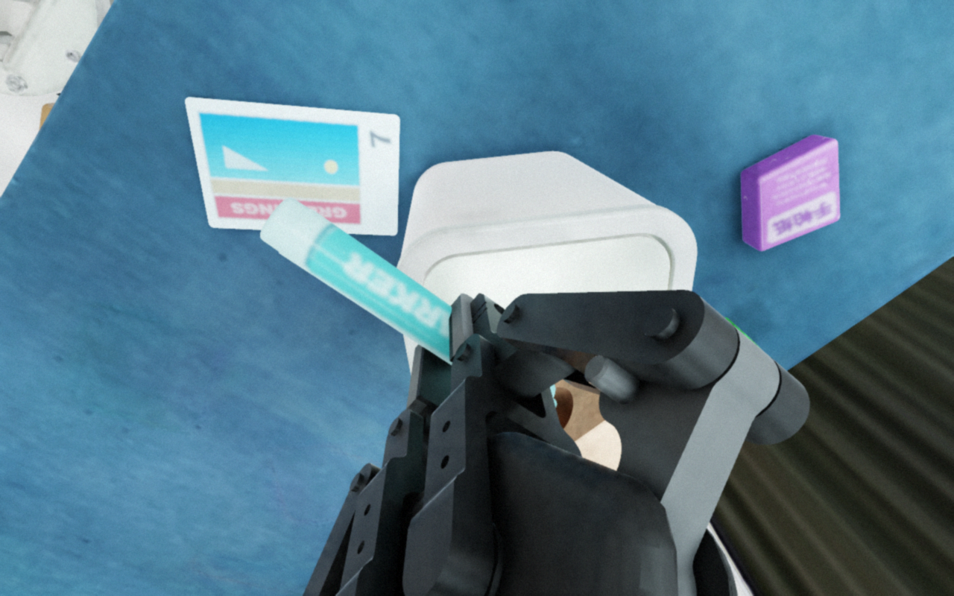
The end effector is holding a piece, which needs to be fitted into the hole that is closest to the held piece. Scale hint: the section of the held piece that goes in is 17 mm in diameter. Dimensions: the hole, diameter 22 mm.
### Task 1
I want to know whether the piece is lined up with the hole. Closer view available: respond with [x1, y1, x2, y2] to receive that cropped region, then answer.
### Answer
[510, 360, 610, 460]
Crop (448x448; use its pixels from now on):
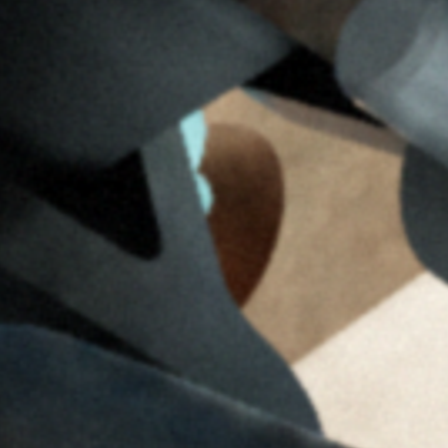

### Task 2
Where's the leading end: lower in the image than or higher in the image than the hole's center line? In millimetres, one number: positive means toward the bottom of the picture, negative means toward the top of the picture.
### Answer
-3

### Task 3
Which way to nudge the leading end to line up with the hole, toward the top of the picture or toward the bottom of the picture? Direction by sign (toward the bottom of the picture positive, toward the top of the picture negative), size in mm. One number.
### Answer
3

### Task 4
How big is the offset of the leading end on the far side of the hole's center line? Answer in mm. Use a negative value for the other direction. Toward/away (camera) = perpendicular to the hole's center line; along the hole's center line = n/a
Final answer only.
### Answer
-2

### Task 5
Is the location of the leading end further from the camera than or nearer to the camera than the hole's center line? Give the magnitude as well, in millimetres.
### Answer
nearer, 2 mm

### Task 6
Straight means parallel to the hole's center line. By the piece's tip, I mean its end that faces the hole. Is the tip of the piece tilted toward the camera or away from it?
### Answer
toward

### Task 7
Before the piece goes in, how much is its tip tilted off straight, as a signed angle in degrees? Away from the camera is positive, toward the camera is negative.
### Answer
-5.1°
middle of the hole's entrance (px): (186, 239)
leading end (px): (205, 208)
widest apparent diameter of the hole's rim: 262 px
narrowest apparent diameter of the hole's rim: 159 px
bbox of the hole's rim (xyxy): [95, 123, 284, 364]
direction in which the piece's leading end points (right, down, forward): [0.78, 0.56, 0.28]
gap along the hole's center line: 1 mm
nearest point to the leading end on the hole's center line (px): (175, 232)
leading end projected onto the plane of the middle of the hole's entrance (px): (216, 215)
